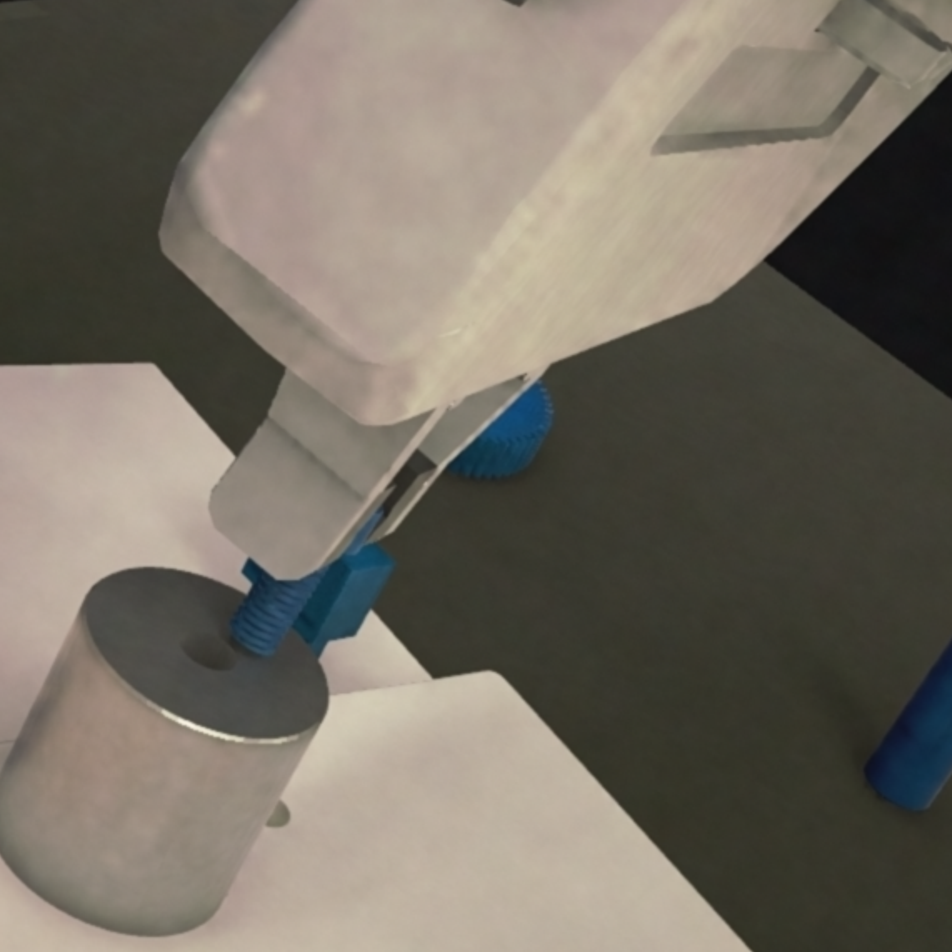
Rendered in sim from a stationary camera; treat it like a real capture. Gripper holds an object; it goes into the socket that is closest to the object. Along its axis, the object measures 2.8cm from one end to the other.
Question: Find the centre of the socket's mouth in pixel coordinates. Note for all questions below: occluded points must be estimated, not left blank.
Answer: [209, 650]
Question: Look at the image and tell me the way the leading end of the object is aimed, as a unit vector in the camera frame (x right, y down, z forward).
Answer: [-0.53, 0.79, 0.31]
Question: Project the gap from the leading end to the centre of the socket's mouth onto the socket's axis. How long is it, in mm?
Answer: 1 mm
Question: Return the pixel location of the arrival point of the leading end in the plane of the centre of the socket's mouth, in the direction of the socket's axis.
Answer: [247, 645]
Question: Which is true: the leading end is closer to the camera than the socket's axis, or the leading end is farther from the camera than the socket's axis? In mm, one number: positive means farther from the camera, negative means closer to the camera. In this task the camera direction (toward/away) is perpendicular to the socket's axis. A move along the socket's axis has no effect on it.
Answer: +6
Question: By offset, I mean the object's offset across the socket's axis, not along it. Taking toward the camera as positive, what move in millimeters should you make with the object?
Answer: 6 mm
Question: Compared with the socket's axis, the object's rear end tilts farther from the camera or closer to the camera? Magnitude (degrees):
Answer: farther, 9°
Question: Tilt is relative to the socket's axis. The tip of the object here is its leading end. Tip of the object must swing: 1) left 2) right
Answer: 2
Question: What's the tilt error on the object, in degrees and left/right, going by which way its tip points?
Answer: 4° left
